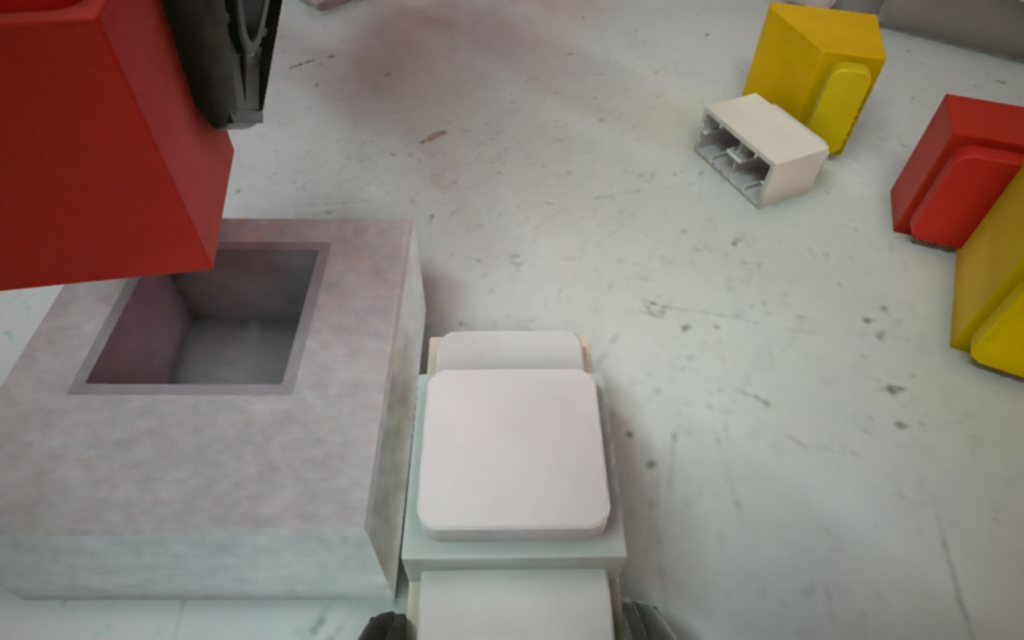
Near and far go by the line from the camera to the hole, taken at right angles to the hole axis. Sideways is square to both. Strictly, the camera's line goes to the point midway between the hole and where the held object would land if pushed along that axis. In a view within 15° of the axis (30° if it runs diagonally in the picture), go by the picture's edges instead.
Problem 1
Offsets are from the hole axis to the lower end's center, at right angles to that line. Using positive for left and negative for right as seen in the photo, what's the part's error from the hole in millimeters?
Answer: +5 mm

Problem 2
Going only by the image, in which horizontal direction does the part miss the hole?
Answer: Leftward

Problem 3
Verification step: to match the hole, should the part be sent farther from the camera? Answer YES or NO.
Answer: NO

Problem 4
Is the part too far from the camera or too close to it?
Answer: Too far from the camera, by 9 mm.

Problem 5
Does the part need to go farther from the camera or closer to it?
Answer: Closer to the camera, by 9 mm.

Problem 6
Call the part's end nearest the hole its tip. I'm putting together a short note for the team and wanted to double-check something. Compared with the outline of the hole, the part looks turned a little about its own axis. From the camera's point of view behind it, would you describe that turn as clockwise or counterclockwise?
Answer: Counterclockwise

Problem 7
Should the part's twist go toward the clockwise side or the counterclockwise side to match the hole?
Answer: clockwise

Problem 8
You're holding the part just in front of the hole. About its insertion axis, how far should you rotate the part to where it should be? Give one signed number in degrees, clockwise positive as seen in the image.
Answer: +9.7°

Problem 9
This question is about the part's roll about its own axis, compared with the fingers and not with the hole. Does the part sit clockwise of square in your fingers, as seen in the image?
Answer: No
